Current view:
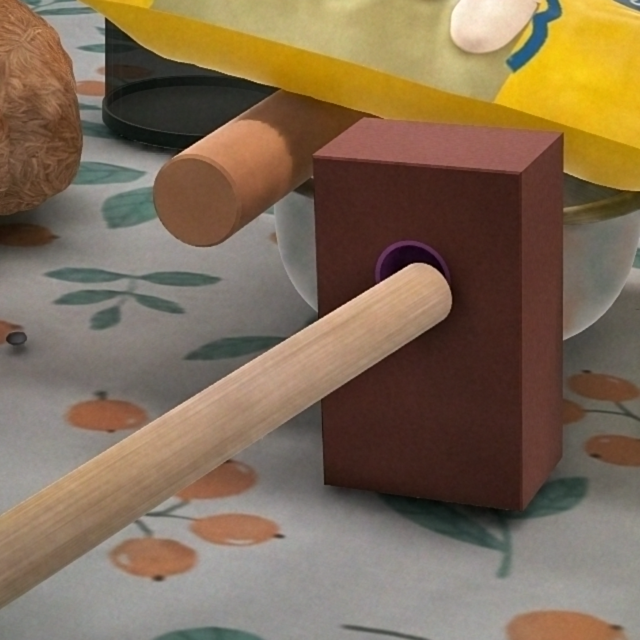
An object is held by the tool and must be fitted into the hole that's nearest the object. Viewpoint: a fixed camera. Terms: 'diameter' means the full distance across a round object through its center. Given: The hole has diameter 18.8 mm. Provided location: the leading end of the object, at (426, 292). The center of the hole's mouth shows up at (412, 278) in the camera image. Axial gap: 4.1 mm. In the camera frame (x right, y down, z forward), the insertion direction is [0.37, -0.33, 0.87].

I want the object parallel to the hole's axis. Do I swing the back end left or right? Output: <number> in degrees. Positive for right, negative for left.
14
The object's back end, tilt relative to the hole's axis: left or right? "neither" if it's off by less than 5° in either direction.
Left
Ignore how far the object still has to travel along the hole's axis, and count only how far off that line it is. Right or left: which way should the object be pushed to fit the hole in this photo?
It should be pushed to the left.
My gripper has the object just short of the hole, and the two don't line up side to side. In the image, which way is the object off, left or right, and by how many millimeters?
Right, 5.4 mm
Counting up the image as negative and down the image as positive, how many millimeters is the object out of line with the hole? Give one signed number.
+1.6 mm
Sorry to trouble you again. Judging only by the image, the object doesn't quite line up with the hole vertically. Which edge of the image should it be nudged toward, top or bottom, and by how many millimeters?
Top, 1.6 mm
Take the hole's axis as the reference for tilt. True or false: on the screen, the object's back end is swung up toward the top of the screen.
False
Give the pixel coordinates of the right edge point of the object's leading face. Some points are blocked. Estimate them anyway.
(453, 299)
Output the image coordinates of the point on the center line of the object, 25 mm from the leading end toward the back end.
(373, 325)
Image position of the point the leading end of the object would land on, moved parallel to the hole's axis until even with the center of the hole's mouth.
(431, 287)
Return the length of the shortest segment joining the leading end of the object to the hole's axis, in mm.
5.6 mm
